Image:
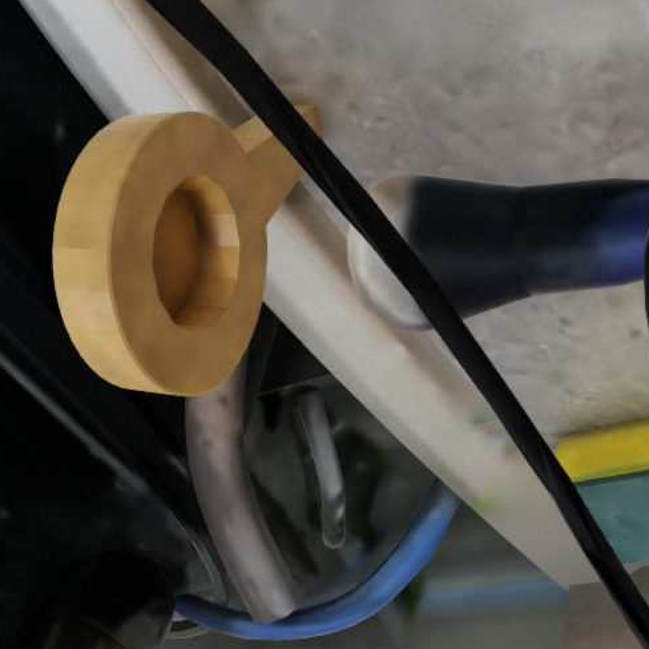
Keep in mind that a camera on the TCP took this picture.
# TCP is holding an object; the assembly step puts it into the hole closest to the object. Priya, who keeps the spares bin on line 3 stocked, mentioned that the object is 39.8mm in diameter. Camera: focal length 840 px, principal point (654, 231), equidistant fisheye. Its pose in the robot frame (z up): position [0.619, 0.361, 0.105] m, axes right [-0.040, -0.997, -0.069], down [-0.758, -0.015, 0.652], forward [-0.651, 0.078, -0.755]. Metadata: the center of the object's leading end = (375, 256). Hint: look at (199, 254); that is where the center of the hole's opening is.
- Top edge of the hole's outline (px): (202, 174)
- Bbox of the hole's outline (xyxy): [152, 176, 239, 331]
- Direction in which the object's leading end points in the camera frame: [-0.99, 0.10, 0.14]
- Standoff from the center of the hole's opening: 4.6 cm
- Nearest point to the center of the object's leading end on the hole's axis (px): (355, 259)
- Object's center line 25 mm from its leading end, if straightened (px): (468, 258)
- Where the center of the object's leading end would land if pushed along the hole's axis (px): (223, 252)
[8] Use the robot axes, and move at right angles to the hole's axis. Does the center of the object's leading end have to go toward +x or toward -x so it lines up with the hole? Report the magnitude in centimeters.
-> 0.8 cm +x
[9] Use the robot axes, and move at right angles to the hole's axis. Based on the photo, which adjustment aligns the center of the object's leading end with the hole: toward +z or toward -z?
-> +z
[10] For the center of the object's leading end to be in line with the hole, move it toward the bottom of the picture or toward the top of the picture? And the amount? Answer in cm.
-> 0.1 cm down
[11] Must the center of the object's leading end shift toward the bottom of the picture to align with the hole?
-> Yes
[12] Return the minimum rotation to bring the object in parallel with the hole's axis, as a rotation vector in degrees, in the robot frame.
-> [-2, 0, -7]
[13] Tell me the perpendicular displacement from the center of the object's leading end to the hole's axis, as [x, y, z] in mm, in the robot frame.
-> [7.5, 0.0, 9.2]
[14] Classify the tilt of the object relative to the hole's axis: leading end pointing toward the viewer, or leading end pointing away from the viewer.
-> Away
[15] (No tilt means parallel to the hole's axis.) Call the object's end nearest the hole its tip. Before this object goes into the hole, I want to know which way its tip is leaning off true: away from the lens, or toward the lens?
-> Away from the lens
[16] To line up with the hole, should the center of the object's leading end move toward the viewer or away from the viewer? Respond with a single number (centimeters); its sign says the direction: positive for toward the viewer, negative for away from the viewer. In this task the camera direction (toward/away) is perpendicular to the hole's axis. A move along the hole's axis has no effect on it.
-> 1.2
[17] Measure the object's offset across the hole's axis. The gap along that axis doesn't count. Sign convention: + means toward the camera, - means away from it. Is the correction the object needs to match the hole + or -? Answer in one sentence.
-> The correction is +.
